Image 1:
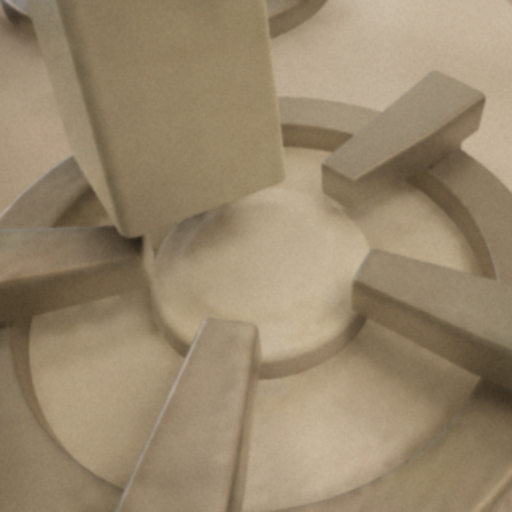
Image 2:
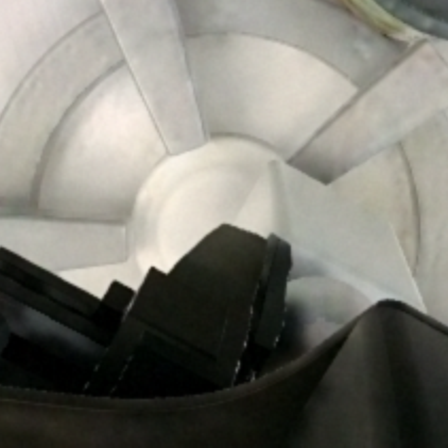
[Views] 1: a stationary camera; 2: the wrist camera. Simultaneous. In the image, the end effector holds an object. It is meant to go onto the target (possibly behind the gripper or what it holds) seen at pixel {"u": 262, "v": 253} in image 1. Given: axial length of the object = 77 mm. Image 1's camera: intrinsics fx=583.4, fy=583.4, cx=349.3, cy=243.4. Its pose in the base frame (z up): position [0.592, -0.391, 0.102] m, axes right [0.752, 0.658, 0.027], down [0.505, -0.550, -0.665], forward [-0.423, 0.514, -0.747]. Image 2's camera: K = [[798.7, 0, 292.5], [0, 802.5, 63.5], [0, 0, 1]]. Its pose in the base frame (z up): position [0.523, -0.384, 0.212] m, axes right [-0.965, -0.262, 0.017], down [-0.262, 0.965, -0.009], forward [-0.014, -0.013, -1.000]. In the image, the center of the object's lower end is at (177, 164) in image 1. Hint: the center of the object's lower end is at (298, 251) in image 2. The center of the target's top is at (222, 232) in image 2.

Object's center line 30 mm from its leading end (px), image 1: (147, 19)
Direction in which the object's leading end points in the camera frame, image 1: [-0.03, 0.72, 0.69]
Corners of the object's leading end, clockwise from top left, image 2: (271, 154), (395, 223), (325, 345), (201, 279)
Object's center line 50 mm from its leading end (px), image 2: (313, 337)
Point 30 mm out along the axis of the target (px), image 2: (212, 260)
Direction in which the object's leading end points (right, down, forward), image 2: [-0.05, -0.06, 1.00]
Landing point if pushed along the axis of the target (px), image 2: (297, 237)
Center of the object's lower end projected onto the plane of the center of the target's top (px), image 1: (191, 220)
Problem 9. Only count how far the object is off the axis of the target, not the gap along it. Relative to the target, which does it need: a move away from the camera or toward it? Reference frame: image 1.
toward
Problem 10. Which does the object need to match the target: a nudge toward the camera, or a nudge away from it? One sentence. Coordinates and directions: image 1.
It needs a nudge toward the camera.
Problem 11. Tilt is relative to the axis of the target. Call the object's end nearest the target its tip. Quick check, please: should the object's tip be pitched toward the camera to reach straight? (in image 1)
No
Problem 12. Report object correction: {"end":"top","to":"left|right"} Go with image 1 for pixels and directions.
{"end":"top","to":"left"}
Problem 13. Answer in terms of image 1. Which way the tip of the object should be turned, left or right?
It should be turned to the right.
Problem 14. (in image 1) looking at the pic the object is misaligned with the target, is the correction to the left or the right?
to the right
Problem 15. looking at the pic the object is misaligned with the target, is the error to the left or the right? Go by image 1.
to the left
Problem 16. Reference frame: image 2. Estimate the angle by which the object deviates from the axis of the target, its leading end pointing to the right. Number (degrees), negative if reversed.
-2
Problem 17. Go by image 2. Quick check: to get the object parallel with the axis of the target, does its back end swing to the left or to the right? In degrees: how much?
Left, 2°
